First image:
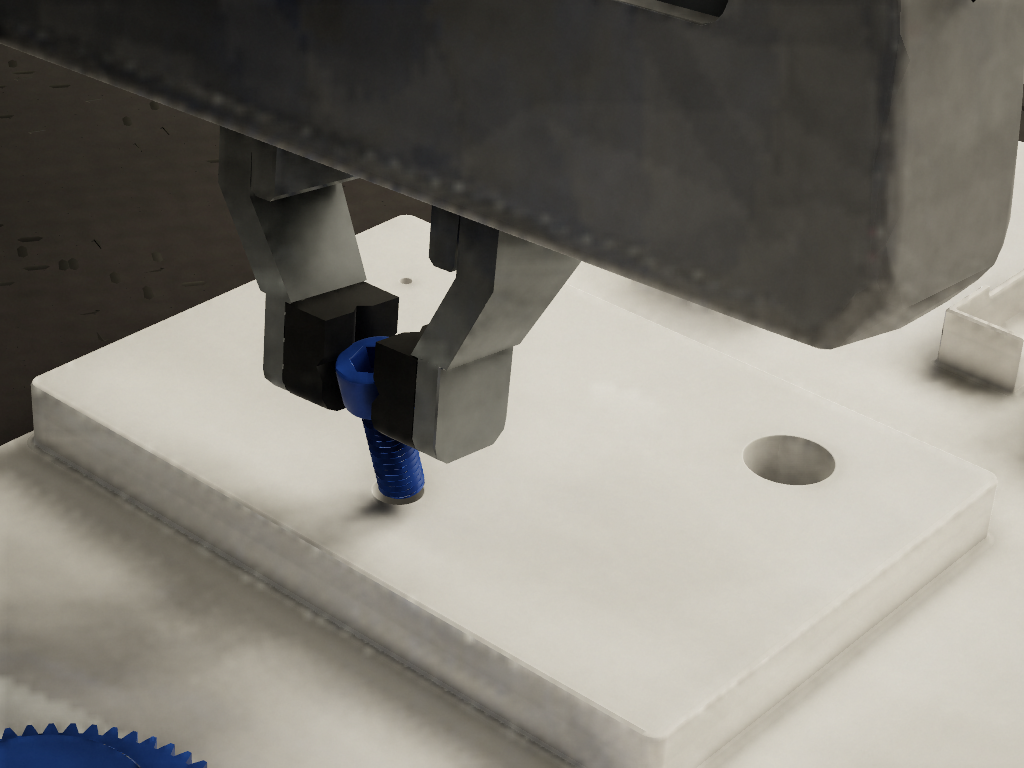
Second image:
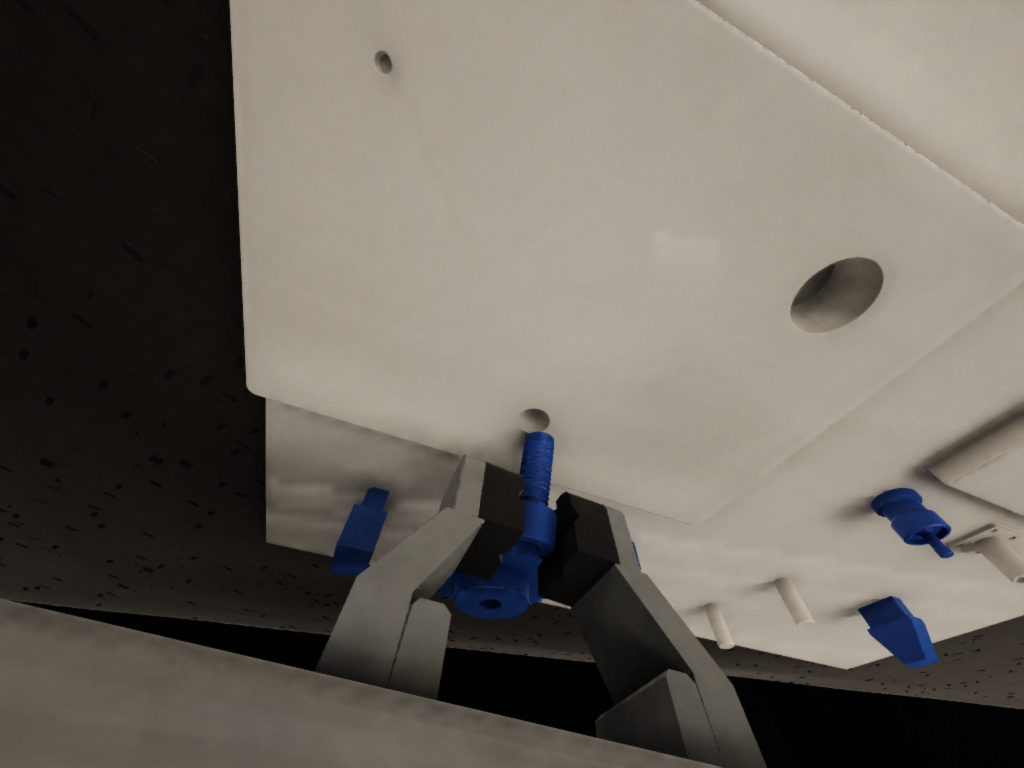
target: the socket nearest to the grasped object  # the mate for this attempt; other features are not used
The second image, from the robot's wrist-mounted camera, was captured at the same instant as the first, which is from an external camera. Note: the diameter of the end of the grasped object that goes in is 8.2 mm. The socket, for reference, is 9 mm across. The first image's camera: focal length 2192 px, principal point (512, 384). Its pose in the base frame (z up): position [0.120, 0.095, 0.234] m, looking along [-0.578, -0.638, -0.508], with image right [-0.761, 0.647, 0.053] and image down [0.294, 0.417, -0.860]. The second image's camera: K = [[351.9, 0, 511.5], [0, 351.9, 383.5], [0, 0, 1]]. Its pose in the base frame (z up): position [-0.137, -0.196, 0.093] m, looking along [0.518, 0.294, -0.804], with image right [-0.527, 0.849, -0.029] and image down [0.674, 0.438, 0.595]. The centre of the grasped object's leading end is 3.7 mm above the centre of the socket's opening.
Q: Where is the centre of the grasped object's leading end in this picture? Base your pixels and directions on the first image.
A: (402, 484)

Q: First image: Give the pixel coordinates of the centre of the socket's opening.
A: (397, 489)

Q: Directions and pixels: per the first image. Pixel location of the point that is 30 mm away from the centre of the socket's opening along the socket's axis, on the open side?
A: (402, 342)

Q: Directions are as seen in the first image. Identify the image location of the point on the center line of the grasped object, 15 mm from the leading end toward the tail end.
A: (386, 419)

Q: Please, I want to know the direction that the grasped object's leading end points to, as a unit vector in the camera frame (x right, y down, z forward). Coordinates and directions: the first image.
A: [0.14, 0.76, 0.63]

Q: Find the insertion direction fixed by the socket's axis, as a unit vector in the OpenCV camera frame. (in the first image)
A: [-0.05, 0.86, 0.51]

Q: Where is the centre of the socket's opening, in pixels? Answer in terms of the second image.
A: (533, 421)

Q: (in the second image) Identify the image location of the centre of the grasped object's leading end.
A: (539, 440)

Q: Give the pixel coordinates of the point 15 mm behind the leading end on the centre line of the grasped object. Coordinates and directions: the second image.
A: (533, 490)

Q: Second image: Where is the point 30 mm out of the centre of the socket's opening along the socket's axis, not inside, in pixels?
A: (535, 518)

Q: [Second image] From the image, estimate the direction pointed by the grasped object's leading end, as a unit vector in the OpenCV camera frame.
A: [0.17, -0.74, 0.65]

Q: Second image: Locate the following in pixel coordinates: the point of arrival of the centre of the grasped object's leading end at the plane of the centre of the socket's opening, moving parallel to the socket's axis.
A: (539, 430)

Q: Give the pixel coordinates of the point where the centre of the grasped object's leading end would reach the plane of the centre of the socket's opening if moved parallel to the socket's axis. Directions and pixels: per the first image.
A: (401, 502)

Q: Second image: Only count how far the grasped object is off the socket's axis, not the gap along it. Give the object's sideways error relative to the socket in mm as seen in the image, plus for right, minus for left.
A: +1.7 mm

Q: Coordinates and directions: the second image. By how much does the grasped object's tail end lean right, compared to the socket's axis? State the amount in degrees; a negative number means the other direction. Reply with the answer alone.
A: -9

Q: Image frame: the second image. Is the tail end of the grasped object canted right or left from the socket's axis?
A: left

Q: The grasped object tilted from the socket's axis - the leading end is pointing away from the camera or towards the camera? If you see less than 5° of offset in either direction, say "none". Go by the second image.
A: towards

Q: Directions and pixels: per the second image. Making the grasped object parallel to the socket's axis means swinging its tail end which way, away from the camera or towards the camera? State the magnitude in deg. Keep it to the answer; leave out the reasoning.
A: 11° towards

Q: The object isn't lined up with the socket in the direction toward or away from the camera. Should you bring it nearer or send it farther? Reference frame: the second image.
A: Nearer

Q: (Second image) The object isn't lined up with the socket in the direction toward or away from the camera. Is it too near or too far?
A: Too far
